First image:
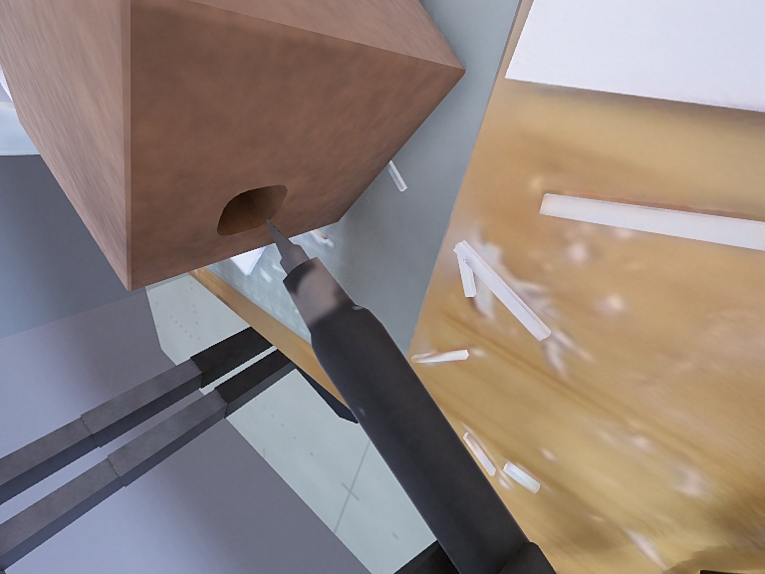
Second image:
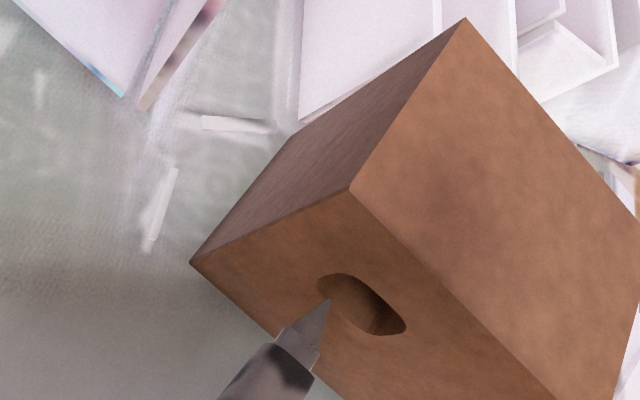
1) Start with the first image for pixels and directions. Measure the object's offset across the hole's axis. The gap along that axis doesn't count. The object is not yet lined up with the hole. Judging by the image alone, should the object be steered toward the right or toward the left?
Toward the left
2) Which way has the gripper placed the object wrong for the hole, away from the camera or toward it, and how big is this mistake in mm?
Away from the camera, 6.2 mm.
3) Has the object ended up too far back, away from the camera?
Yes
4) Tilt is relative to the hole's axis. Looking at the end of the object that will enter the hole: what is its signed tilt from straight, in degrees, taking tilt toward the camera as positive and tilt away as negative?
2°
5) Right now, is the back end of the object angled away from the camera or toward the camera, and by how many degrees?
Away from the camera, 2 degrees
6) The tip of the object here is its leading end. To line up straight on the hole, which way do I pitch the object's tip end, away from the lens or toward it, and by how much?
Away from the lens, 2°
